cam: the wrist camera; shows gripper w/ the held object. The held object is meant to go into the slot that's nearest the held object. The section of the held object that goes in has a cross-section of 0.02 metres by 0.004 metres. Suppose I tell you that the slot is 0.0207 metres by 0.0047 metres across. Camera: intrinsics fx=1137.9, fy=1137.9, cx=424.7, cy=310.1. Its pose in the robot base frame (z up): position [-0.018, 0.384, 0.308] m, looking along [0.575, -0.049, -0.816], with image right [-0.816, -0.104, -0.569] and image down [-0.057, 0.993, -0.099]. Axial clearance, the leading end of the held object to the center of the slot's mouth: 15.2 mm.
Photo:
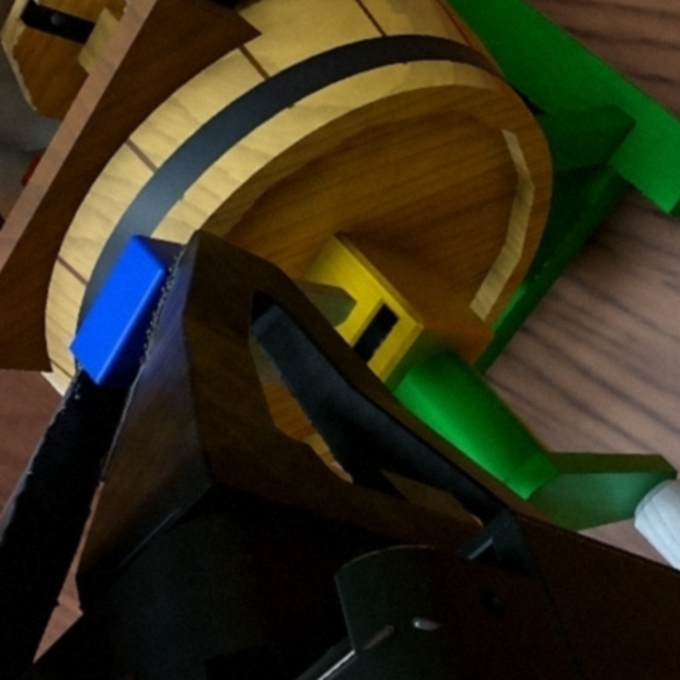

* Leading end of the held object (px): (329, 338)
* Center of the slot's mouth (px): (359, 351)
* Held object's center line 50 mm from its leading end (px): (117, 310)
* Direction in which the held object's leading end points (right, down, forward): [0.56, 0.10, 0.82]
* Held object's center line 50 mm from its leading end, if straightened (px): (115, 311)
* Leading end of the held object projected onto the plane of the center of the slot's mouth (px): (378, 344)
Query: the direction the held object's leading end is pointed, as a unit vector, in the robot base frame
[0.01, 0.00, -1.00]
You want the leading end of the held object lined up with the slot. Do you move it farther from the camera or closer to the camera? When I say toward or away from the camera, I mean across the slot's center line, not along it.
Farther
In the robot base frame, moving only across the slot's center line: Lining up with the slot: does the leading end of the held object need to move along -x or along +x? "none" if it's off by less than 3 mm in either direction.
+x
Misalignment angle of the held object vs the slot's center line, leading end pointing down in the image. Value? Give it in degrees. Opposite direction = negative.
0.3
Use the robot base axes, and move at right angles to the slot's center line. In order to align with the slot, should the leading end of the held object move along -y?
No
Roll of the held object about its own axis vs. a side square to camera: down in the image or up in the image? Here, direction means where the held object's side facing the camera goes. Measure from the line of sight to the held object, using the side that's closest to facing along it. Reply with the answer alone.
Down
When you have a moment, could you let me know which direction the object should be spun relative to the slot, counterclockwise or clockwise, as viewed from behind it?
Clockwise
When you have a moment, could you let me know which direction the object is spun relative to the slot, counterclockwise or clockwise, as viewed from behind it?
Counterclockwise
